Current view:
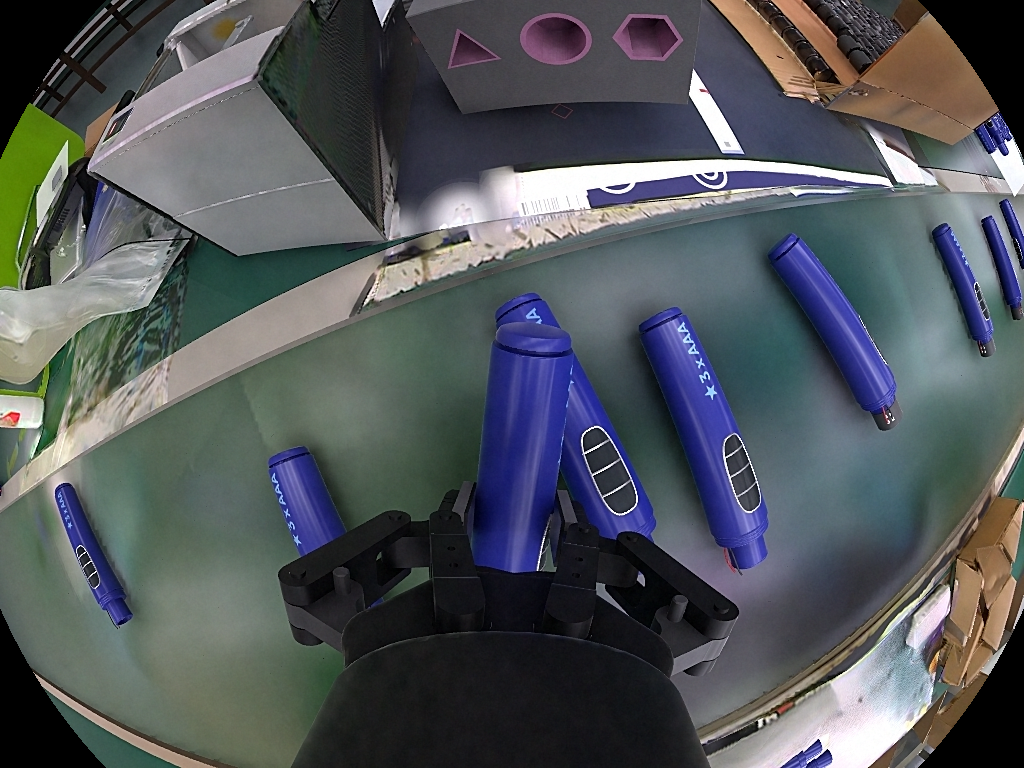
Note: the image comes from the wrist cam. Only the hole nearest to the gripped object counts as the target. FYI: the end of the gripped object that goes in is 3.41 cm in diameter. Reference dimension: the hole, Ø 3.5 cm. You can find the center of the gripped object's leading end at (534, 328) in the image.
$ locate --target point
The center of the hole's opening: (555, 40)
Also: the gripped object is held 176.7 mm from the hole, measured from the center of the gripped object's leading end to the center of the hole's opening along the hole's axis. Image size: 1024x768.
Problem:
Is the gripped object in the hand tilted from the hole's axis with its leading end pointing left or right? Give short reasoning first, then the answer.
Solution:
Leading end at (534, 328)
50 mm back along its center line: (521, 443)
If it were straight, that would be at (525, 459)
The difference has a component of 6.0 px left
At about 2.48 px/mm, that's 6.0 / 2.48 = 2.4 mm
Its rear end leans asin(2.4 / 50) = 3° that way, so its leading end points right
Answer: Right

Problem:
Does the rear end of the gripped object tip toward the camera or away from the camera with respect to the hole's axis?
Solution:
Away

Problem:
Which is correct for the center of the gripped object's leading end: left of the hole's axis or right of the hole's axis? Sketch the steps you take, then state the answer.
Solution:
Leading end at (534, 328), hole at (555, 40)
Gap along the axis ≈ 176.7 mm
Pushed straight in, it lands at (550, 39)
Its miss has a component of 5.7 px left
Scale that way ≈ 1.74 px/mm
Offset = 5.7 / 1.74 = 3.3 mm
Answer: Left

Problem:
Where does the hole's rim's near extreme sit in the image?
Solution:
(556, 17)

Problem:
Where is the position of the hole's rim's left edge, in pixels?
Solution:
(525, 39)

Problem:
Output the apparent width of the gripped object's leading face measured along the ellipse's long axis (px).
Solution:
72 px

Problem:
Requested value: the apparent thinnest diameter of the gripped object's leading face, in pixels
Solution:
14 px

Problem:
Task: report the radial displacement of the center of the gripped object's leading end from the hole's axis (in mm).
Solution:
3.2 mm

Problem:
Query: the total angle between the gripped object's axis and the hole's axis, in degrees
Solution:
23 degrees
